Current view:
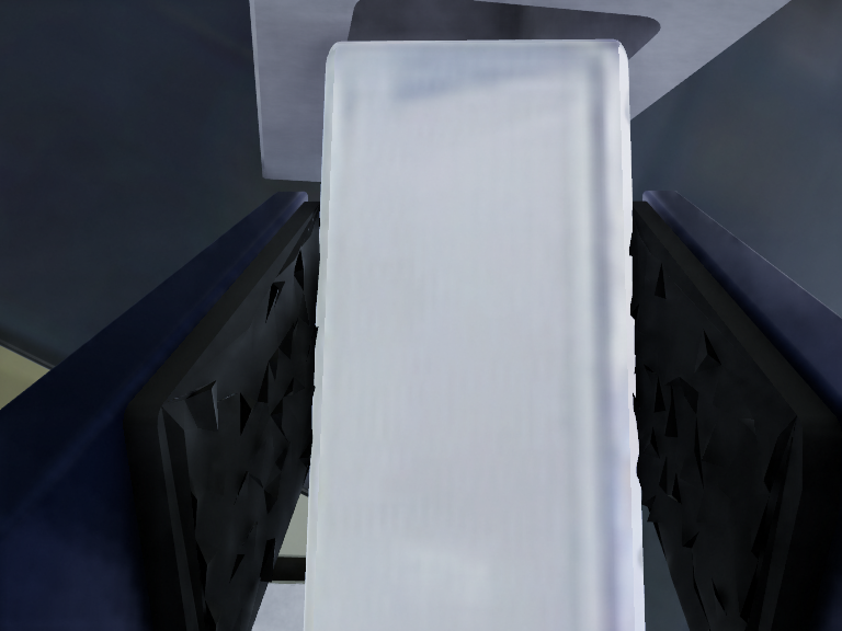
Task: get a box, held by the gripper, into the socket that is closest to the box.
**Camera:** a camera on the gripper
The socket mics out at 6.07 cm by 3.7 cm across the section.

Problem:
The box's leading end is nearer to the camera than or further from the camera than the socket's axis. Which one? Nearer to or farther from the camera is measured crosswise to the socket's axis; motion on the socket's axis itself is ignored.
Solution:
Nearer
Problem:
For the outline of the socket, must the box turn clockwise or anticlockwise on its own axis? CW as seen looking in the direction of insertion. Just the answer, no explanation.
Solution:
Clockwise
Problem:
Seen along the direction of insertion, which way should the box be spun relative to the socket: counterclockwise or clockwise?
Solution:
It should be spun clockwise.
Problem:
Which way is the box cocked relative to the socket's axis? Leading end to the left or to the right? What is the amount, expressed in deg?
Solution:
0°
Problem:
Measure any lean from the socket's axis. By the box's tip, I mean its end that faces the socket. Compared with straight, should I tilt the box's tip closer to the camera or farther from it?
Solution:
Closer to the camera.
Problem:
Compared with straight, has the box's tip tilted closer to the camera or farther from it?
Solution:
Farther from the camera.
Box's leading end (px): [472, 122]
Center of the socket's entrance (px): [459, 100]
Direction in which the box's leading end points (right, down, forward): [0.02, -0.99, 0.15]
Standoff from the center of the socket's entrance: 4 mm
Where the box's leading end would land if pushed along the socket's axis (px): [472, 94]
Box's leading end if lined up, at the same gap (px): [458, 128]
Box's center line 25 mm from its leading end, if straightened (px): [471, 291]
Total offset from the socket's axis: 3 mm
